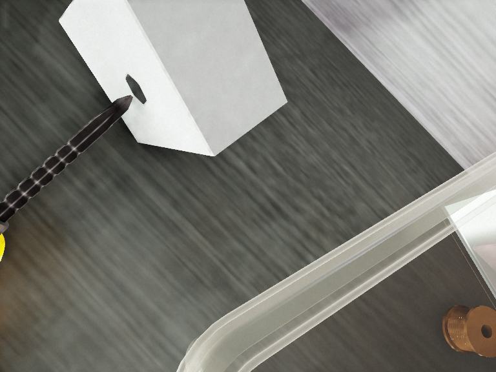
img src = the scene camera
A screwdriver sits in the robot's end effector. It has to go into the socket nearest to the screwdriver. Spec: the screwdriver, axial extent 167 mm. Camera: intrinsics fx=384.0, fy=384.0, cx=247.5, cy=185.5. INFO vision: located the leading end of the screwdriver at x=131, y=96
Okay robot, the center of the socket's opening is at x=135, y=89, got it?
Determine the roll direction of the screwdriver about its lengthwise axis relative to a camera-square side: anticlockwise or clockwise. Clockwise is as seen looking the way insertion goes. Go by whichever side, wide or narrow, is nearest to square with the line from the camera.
Clockwise
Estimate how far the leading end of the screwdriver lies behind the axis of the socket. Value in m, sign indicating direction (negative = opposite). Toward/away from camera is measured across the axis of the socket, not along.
0.0013
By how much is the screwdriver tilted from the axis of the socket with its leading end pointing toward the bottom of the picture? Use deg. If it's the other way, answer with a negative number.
-10
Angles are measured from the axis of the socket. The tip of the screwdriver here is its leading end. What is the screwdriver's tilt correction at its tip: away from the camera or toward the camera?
The tip needs 8° away from the camera.
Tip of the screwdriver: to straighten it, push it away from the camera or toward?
Away
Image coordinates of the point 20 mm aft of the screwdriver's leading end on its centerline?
x=86, y=136
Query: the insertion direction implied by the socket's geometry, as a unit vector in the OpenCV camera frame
[0.72, -0.59, 0.37]
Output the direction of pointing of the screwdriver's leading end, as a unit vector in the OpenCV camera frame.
[0.68, -0.71, 0.19]
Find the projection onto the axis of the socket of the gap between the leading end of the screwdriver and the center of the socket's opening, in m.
0.0021 m
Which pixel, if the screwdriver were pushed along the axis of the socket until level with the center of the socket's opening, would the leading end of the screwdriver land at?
x=136, y=92
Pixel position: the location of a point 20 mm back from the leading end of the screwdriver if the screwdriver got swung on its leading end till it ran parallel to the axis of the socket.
x=79, y=127
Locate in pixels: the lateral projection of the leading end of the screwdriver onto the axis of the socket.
x=130, y=92
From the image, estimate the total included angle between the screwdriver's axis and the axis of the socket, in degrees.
13°
